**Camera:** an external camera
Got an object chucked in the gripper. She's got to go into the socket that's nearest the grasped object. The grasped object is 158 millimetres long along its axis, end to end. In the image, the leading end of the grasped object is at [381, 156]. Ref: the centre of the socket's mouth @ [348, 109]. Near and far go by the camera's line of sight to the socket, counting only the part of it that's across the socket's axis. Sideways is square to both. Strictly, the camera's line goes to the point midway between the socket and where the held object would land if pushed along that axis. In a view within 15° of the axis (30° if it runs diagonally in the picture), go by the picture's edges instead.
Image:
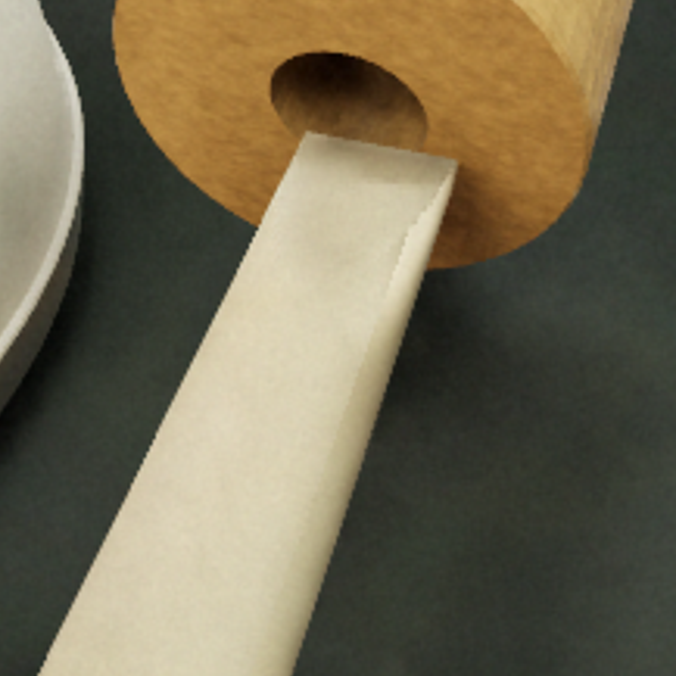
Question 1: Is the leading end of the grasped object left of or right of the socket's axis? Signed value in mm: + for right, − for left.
4.2
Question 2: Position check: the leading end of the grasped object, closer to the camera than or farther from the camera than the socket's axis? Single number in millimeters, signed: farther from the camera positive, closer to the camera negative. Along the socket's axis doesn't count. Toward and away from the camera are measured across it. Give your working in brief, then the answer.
Leading end at [381, 156], socket at [348, 109]
Gap along the axis ≈ 1.1 mm
Pushed straight in, it lands at [385, 147]
Its miss has a component of 19.5 px farther from the camera
Scale that way ≈ 7.71 px/mm
Offset = 19.5 / 7.71 = 2.5 mm
Answer: 2.5
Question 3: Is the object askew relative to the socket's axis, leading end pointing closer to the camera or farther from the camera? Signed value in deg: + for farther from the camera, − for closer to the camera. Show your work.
If it were straight, the object would be seen about 50° from end-on
It's seen about 36° from end-on
Its tail end leans 50 - 36 = 14° closer to the camera, so its leading end points farther from the camera
Answer: 14
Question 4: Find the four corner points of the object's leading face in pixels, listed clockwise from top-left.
[306, 126], [459, 154], [454, 186], [303, 158]
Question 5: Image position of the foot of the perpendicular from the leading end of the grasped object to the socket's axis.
[344, 119]
